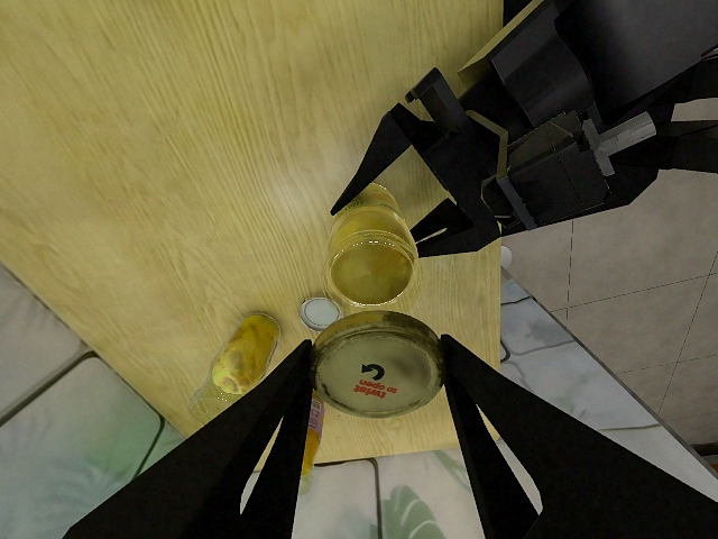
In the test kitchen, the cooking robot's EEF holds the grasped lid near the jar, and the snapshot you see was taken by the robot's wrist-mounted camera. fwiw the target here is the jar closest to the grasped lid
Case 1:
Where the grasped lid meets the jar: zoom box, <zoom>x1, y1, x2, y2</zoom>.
<zoom>240, 180, 490, 430</zoom>
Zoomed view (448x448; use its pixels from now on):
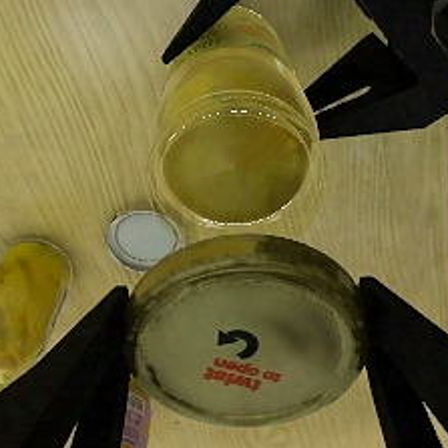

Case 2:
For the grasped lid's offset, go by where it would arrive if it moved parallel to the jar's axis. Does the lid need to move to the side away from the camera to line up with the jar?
No

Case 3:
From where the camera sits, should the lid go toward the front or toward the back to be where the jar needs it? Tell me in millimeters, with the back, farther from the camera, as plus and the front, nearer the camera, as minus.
-17.8 mm
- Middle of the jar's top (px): (236, 191)
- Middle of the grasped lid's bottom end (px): (244, 326)
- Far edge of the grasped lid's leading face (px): (248, 401)
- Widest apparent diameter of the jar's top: 181 px
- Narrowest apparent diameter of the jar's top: 152 px
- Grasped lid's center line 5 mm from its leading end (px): (245, 344)
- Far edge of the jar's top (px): (240, 261)
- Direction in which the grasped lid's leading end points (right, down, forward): [0.01, -0.48, 0.88]
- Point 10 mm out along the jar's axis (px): (238, 212)
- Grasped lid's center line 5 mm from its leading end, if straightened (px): (245, 344)
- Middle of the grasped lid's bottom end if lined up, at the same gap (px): (241, 269)
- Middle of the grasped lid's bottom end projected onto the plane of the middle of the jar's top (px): (239, 241)
